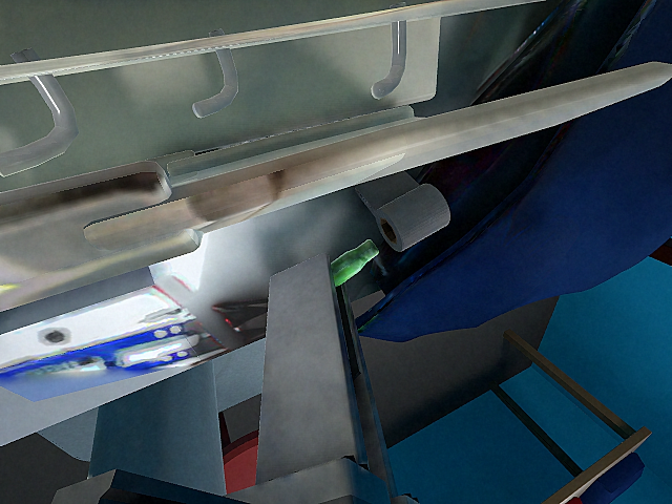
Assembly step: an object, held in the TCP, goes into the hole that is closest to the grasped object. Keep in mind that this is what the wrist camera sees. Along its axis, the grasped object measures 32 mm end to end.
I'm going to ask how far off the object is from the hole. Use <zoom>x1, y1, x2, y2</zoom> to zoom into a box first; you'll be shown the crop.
<zoom>320, 200, 430, 310</zoom>
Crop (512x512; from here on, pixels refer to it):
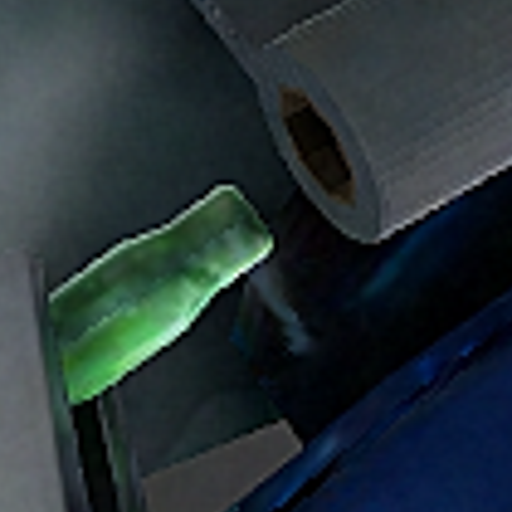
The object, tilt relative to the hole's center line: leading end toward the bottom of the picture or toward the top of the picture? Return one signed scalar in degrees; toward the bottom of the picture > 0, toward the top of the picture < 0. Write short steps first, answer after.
Leading end at (252, 214)
20 mm back along its center line: (93, 330)
If it were straight, that would be at (82, 310)
The difference has a component of 23.2 px toward the bottom of the picture
At about 9.96 px/mm, that's 23.2 / 9.96 = 2.3 mm
Its tail end leans asin(2.3 / 20) = 7° that way, so its leading end points toward the top of the picture
So: -7
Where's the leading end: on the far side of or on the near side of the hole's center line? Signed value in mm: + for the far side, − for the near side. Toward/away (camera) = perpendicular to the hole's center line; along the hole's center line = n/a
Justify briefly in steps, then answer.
Leading end at (252, 214), hole at (316, 145)
Gap along the axis ≈ 6.4 mm
Pushed straight in, it lands at (305, 184)
Its miss has a component of 28.2 px to the far side
Scale that way ≈ 3.22 px/mm
Offset = 28.2 / 3.22 = 8.8 mm
So: +8.8
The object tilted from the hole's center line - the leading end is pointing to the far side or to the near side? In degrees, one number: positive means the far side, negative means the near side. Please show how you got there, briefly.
If it were straight, the object would be seen about 74° from end-on
It's seen about 85° from end-on
Its tail end leans 85 - 74 = 11° to the far side, so its leading end points to the near side
So: -11
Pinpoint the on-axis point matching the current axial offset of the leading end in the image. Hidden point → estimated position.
(260, 177)
